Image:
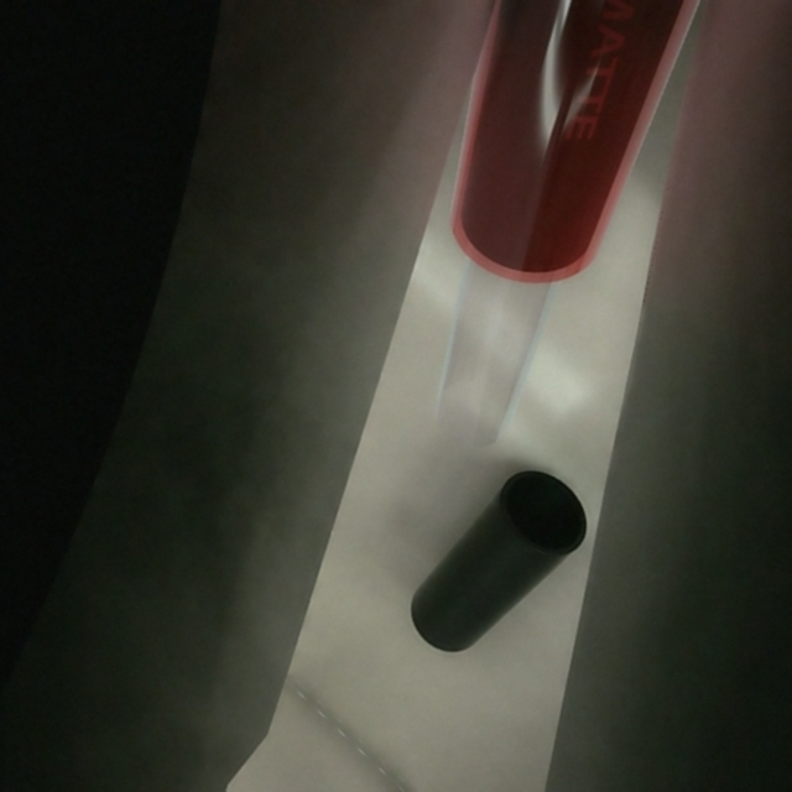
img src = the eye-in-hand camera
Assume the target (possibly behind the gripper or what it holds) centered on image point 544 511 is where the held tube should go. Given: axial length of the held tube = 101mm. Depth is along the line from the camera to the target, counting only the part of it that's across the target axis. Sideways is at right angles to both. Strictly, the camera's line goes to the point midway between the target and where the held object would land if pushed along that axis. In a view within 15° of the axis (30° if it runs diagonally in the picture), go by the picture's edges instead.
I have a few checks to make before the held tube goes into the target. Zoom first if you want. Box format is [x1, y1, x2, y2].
[200, 140, 670, 610]
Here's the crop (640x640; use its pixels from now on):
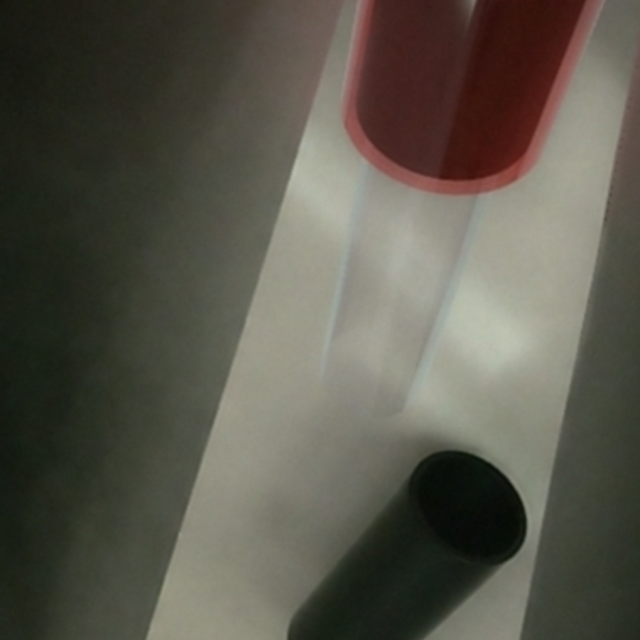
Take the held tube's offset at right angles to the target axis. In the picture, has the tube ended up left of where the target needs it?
Yes
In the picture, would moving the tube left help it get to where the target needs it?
No
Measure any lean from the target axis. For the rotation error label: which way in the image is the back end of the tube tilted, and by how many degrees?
Left, 9°
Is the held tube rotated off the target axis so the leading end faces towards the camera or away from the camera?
Away
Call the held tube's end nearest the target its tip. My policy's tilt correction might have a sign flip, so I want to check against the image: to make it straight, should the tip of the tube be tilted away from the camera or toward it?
The tip should be tilted toward the camera.
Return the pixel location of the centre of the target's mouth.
(469, 505)
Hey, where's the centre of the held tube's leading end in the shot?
(371, 372)
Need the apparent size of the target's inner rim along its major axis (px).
115
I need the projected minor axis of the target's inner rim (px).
85
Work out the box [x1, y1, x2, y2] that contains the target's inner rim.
[417, 456, 520, 556]
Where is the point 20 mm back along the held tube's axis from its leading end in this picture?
(407, 247)
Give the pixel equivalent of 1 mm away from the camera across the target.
7.4
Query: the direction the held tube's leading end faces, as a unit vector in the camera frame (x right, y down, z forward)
[-0.07, 0.53, 0.84]
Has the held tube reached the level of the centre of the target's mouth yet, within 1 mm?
No
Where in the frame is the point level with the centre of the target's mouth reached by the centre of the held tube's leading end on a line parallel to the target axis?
(337, 421)
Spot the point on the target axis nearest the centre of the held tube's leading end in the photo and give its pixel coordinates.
(511, 461)
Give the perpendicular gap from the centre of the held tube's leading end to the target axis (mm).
16
